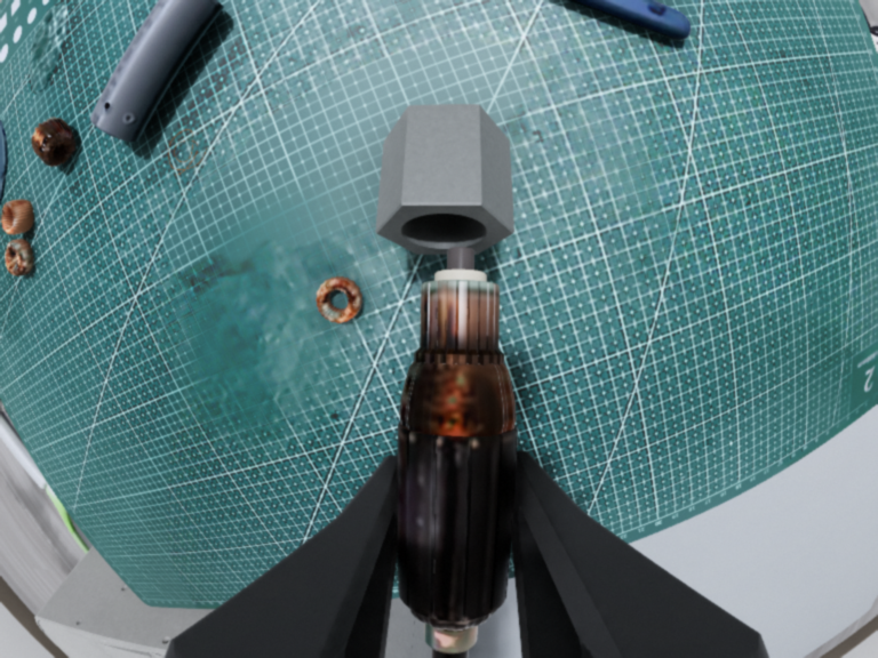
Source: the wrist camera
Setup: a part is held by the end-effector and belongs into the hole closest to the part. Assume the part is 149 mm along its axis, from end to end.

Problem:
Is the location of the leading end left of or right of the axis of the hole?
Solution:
Right
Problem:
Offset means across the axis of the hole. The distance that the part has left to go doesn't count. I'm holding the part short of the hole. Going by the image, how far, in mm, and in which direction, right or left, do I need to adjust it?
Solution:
4.1 mm, left
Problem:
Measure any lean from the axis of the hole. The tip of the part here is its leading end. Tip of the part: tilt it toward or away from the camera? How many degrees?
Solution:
Away, 9.5°
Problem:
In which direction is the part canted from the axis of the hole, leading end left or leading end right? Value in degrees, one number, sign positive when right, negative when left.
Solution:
-0.1
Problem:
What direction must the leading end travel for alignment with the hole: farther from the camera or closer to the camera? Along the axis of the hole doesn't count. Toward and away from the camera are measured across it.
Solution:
Closer
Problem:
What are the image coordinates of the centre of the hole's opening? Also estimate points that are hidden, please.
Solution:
[444, 232]
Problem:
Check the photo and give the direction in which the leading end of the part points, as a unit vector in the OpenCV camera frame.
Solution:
[0.02, -1.00, 0.03]
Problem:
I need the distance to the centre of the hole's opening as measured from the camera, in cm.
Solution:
10.3 cm
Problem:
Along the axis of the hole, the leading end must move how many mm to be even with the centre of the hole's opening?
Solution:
2.5 mm
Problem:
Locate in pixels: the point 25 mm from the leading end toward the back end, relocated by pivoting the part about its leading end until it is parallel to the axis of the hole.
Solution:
[459, 349]
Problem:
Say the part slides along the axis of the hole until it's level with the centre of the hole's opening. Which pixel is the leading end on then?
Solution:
[460, 240]
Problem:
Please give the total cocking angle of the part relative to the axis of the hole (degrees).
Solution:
9.5
